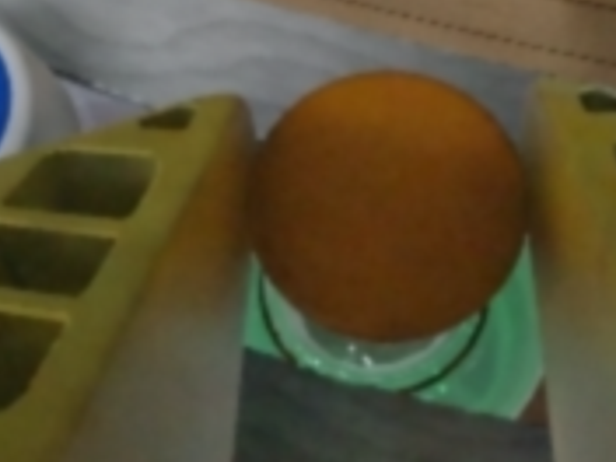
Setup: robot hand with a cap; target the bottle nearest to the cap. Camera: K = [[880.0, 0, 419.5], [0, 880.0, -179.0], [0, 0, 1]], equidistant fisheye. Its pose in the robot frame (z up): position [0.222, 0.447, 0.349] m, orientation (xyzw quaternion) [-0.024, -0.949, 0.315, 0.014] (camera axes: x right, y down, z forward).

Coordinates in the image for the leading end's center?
(388, 217)
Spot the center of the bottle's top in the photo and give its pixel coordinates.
(369, 276)
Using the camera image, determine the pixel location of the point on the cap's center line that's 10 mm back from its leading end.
(387, 205)
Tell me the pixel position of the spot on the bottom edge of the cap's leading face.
(387, 344)
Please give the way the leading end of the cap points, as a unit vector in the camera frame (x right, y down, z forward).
[-0.02, 0.55, 0.84]
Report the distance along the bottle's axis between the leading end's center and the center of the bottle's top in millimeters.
Hard to tell from nearly end-on: probably 0 to 8 mm. A look from the side would settle it.
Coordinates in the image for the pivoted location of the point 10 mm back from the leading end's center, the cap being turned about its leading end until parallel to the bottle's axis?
(386, 199)
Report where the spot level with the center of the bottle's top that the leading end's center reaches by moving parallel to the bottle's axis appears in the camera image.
(389, 222)
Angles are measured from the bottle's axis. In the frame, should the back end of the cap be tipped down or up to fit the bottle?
up
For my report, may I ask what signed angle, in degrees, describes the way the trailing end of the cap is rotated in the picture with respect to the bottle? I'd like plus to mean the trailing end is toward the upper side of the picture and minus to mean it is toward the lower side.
-4°
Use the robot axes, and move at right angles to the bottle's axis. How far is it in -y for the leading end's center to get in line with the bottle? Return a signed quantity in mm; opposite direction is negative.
-6.5
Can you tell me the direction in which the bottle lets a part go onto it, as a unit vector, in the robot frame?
[0.00, 0.00, -1.00]
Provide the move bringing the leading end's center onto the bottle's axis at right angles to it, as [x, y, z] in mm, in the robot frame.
[2.6, 6.5, 0.0]
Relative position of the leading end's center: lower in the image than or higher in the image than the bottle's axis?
higher
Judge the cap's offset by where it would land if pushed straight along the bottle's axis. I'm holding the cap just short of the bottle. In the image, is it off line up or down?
up
